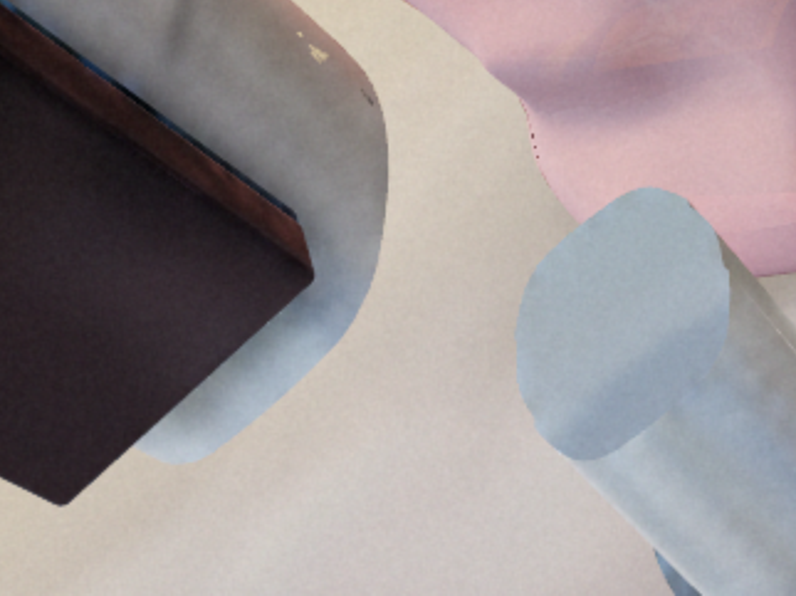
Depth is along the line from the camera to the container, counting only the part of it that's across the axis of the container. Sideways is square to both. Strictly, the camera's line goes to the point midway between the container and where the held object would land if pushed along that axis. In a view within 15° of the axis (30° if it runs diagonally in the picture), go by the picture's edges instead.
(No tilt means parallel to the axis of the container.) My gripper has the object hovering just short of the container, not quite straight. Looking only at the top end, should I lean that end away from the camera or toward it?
Away from the camera.

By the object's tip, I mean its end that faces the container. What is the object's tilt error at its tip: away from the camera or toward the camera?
The tip is off by 12° away from the camera.

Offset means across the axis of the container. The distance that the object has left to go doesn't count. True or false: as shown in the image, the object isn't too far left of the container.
False

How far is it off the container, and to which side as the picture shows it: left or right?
17.6 mm to the left

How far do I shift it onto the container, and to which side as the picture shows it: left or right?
17.6 mm to the right

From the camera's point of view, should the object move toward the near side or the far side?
Toward the far side.

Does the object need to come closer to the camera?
No.

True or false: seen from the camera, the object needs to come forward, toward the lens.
False
